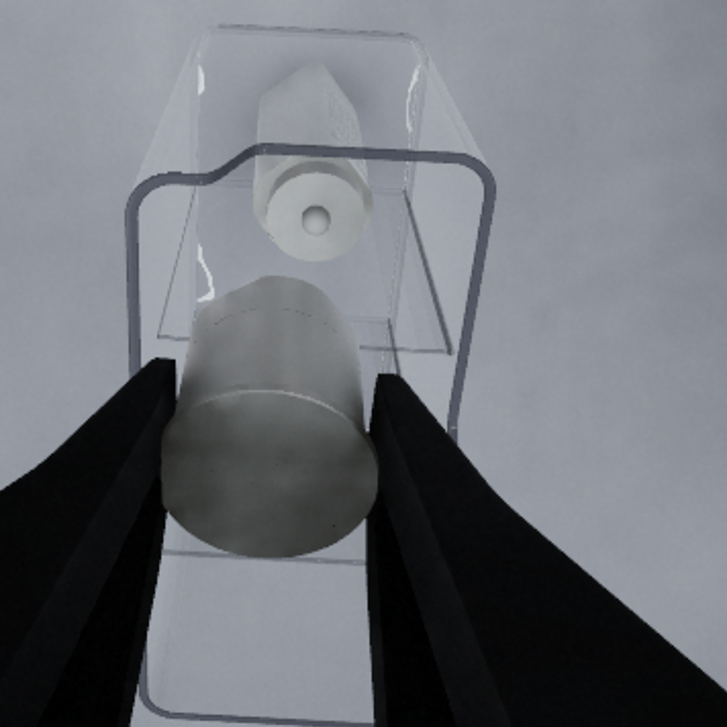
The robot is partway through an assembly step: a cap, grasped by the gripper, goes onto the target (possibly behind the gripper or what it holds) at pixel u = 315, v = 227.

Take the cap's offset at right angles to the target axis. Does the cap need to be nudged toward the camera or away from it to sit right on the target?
Away from it
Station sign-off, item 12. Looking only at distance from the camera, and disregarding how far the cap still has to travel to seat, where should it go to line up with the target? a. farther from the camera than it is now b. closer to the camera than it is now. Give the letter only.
a
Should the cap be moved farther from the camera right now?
Yes
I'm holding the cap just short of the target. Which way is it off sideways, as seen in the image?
Left.
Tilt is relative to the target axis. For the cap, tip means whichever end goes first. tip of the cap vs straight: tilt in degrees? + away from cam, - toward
-3°
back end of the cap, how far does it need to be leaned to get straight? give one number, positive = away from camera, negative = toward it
-3°
